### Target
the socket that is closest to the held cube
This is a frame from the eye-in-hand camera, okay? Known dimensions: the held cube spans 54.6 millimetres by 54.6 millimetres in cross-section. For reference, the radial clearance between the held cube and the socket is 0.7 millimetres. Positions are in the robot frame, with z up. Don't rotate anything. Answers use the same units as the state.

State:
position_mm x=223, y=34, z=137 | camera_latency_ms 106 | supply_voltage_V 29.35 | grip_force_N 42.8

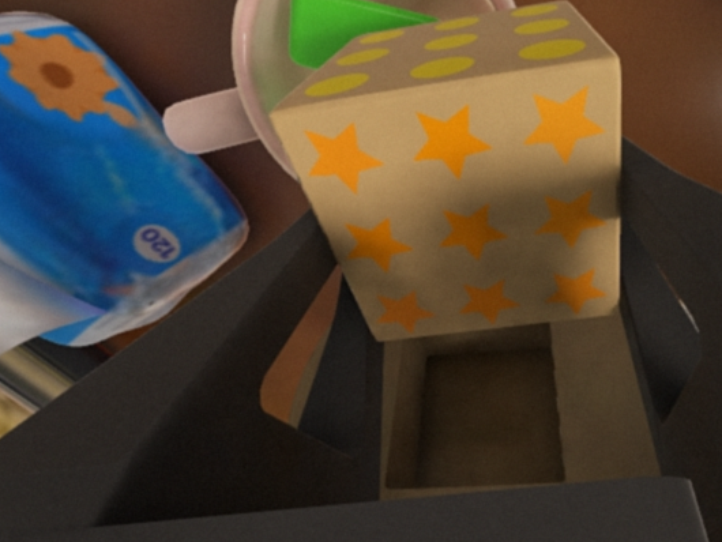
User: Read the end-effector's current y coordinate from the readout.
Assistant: 34
